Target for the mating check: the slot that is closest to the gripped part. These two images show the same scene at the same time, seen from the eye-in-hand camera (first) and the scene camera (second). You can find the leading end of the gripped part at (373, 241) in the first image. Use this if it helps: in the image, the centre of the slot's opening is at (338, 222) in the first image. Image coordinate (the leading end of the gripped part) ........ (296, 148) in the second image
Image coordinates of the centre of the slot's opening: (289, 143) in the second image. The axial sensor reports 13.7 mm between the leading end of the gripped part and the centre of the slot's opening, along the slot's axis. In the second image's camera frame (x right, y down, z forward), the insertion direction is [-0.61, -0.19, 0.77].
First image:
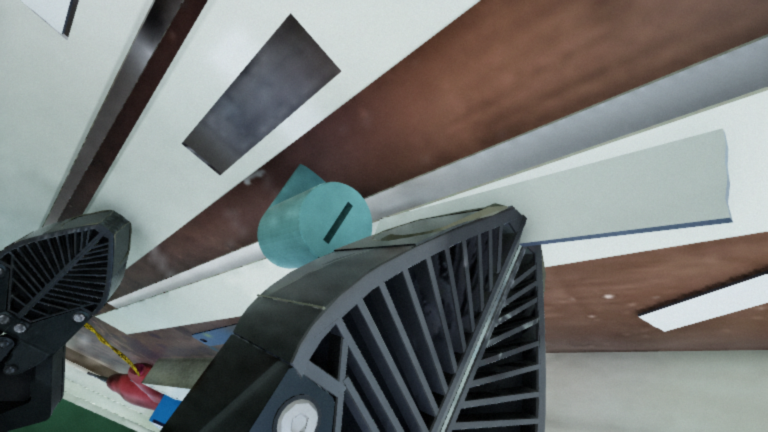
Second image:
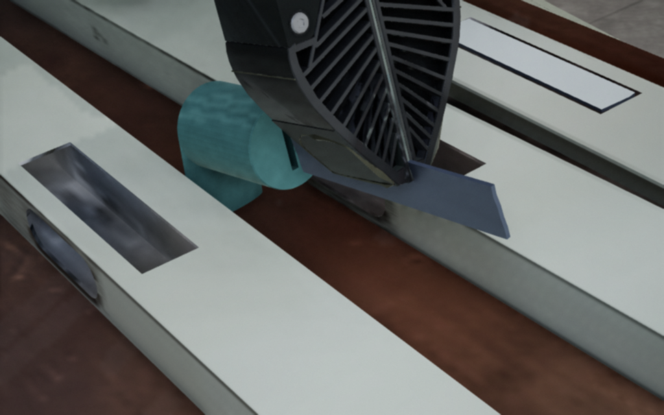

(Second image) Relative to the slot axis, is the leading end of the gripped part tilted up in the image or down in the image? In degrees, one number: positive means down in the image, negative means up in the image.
-2
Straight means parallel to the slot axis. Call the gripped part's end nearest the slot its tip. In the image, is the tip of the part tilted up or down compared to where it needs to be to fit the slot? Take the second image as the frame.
up
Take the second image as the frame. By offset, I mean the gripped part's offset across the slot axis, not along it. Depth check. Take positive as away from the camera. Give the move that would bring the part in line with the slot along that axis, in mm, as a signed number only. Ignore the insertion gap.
+8
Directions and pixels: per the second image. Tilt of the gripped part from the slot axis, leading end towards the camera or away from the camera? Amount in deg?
1° towards
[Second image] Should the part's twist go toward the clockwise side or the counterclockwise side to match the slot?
clockwise
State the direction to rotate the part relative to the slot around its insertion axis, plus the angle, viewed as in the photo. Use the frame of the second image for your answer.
clockwise, 8°
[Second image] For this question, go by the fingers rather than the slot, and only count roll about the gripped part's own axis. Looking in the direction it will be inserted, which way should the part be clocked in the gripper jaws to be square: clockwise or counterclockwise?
Clockwise
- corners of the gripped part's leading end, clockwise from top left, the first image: (380, 219), (382, 221), (365, 264), (362, 263)
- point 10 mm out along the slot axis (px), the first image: (355, 217)
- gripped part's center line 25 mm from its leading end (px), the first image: (437, 228)
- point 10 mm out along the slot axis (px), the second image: (311, 149)
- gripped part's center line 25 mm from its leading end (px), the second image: (356, 167)
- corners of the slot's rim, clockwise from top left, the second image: (279, 119), (285, 116), (298, 167), (292, 170)
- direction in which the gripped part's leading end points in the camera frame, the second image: [-0.61, -0.22, 0.76]
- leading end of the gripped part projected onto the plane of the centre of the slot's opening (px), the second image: (266, 140)
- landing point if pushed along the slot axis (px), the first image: (347, 245)
